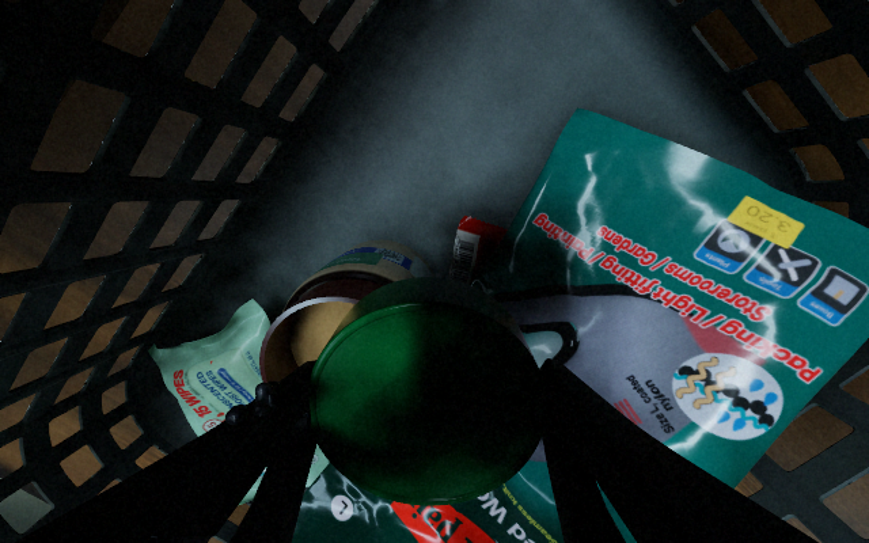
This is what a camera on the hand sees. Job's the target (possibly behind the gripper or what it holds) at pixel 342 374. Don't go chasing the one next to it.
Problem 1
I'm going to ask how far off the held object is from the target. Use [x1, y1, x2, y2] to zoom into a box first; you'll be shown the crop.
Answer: [200, 13, 730, 543]
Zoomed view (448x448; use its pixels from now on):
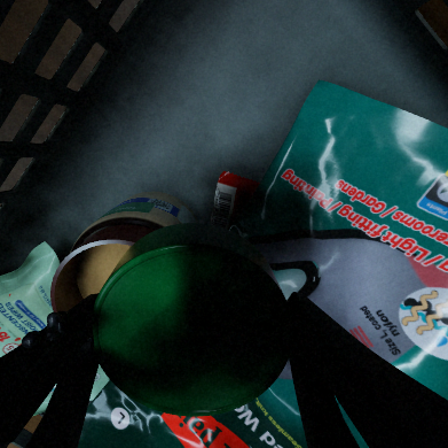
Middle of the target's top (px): (120, 305)
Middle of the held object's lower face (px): (193, 303)
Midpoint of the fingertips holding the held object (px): (193, 305)
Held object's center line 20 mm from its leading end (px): (191, 338)
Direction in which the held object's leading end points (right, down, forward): [0.02, -0.27, 0.96]
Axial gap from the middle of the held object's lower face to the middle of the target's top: 3.2 mm
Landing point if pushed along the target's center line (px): (193, 298)
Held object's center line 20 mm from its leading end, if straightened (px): (190, 340)
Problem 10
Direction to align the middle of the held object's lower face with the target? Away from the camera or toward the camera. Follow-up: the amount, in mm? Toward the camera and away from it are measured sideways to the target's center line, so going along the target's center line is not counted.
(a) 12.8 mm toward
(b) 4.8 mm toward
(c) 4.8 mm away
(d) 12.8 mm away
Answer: d
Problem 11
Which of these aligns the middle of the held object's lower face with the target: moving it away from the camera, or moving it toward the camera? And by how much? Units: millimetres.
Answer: Away, 12.8 mm
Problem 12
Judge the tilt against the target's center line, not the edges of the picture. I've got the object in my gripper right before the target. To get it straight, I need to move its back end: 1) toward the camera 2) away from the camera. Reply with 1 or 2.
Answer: 2
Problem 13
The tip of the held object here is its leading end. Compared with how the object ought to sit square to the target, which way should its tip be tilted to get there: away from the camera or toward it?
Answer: Toward it
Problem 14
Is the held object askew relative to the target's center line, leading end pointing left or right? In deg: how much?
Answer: 0°
